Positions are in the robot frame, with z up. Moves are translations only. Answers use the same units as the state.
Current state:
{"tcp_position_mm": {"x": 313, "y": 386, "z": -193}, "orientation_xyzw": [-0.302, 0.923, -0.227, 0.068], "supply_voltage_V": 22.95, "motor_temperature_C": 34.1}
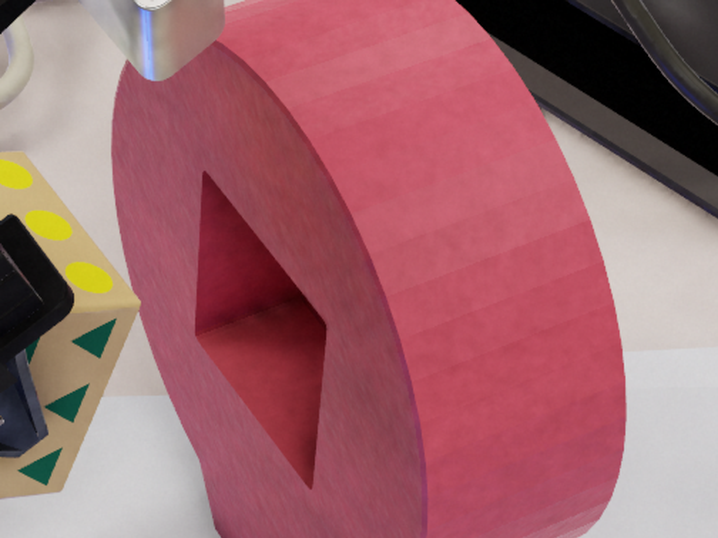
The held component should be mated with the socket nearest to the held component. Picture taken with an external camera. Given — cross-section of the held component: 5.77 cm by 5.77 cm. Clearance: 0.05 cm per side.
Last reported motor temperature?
34.1 C
